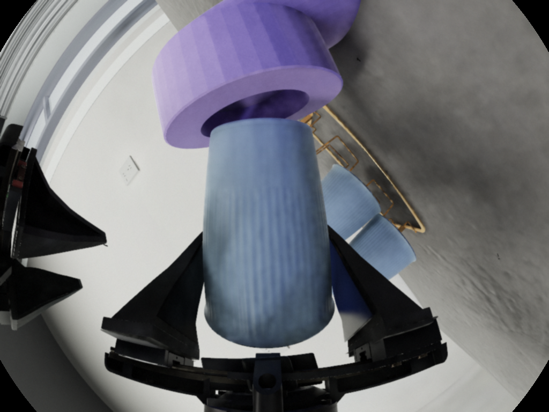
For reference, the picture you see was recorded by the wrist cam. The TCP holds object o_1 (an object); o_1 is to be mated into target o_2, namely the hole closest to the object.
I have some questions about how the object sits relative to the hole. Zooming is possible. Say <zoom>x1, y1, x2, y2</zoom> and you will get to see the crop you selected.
<zoom>120, 80, 440, 400</zoom>
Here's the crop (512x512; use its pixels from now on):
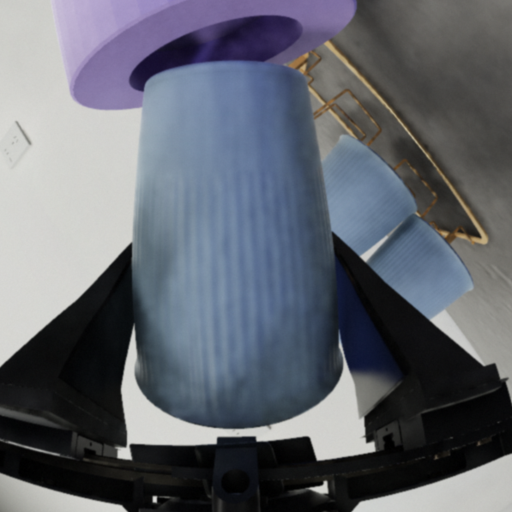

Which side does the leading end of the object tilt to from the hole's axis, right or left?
Right

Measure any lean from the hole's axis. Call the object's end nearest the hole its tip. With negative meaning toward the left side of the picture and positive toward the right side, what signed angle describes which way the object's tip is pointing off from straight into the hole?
+16°

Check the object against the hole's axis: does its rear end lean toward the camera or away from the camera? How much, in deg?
0 degrees

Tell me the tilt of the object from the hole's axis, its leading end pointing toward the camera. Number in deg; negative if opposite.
0

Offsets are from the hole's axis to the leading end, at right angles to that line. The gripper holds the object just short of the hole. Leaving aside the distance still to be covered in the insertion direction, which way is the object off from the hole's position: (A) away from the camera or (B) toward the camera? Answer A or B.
A

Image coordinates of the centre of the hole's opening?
(217, 58)

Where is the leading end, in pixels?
(225, 81)

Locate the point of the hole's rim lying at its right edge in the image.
(301, 33)

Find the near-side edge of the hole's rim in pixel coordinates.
(206, 26)

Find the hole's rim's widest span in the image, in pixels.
182

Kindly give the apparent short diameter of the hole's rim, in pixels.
54

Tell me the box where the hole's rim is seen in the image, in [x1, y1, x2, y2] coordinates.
[129, 15, 302, 92]

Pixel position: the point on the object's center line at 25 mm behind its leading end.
(228, 150)

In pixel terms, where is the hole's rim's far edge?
(223, 77)

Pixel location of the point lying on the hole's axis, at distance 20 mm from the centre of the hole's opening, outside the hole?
(234, 111)

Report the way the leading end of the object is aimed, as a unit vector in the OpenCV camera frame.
[-0.04, -0.99, -0.12]

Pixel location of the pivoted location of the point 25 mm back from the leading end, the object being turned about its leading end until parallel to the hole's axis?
(247, 147)

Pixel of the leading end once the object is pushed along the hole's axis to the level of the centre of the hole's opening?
(218, 61)
